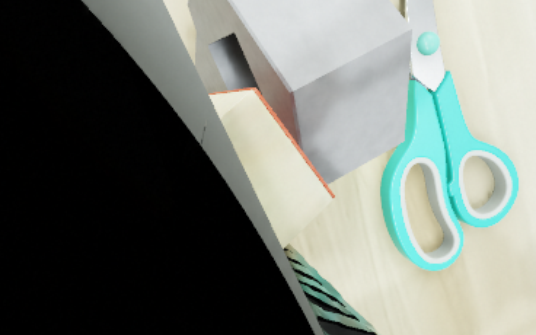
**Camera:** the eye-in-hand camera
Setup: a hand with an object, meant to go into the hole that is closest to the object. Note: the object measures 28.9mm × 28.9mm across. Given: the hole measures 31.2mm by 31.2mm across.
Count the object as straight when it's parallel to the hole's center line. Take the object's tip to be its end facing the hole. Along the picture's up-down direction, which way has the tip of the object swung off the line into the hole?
Upward
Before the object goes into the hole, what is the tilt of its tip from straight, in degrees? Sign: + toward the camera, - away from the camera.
-3°
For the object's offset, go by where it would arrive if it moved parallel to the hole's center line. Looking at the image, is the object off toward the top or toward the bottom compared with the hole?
It's off toward the bottom of the image.
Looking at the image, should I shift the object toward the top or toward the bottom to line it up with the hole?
Shift it toward the top of the image.
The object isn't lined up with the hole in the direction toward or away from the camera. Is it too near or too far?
Too near
